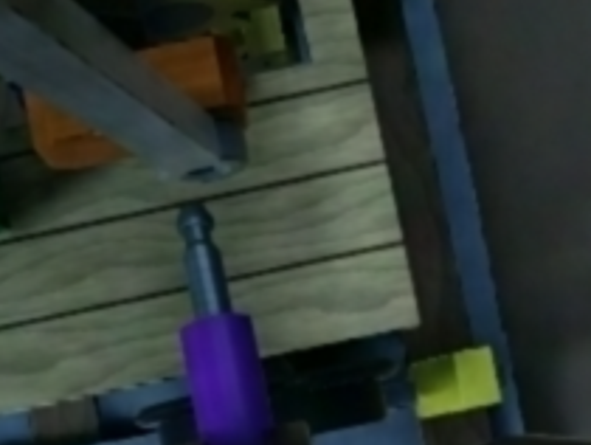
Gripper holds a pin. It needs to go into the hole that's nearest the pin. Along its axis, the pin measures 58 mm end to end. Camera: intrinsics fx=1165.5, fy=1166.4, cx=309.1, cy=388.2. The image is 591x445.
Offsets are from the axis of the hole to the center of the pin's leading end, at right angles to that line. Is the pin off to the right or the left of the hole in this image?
The left

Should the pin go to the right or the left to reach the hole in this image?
The right

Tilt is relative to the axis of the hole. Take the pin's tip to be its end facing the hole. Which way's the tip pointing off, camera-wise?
Away from the camera.

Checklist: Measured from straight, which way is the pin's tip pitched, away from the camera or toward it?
The tip is pitched 12.5° away from the camera.

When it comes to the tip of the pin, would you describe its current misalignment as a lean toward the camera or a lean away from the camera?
Away
